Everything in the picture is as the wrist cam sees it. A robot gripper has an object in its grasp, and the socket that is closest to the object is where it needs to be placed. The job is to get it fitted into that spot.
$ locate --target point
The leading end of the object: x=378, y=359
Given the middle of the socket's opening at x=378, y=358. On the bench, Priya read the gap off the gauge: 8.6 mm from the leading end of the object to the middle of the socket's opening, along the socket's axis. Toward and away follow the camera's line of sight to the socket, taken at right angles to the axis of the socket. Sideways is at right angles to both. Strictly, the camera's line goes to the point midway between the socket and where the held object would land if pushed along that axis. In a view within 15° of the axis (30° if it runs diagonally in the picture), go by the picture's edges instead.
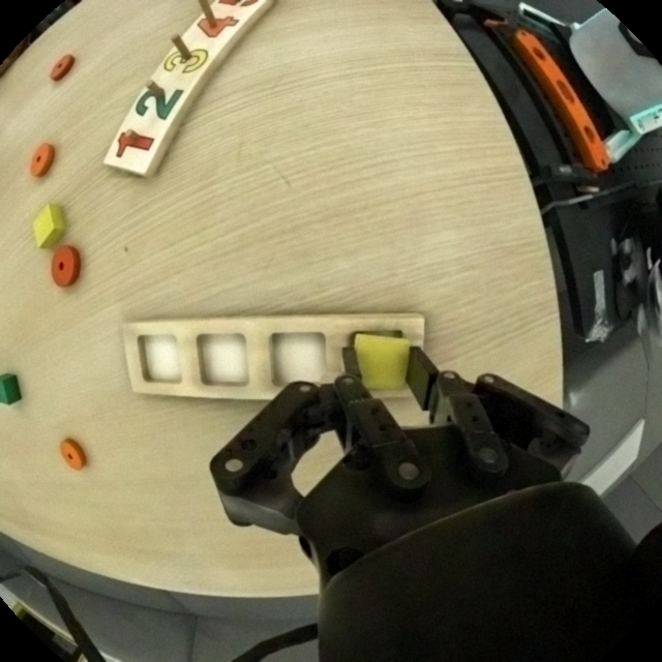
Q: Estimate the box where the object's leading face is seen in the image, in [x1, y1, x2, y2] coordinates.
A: [348, 333, 407, 384]

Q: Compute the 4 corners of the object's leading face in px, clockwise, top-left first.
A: x=355, y=333, x=407, y=338, x=398, y=384, x=348, y=380

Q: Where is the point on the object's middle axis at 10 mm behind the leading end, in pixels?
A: x=381, y=365

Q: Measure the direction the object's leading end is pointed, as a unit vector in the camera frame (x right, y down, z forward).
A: [-0.05, -0.22, 0.97]

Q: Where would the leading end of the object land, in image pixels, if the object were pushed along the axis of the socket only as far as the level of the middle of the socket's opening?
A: x=375, y=356

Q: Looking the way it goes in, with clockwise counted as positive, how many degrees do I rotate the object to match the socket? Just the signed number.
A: -7.9

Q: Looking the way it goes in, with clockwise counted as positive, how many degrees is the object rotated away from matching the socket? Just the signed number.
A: +7.9

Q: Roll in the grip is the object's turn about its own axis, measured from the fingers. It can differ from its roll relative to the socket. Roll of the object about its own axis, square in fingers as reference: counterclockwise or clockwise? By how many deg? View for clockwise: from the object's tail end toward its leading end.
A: 7.1° clockwise

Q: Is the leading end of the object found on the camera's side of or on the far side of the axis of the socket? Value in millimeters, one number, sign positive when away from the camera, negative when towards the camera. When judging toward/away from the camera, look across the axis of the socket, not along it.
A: -2.3

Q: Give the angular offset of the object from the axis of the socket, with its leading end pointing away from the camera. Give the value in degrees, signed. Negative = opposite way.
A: -3.8
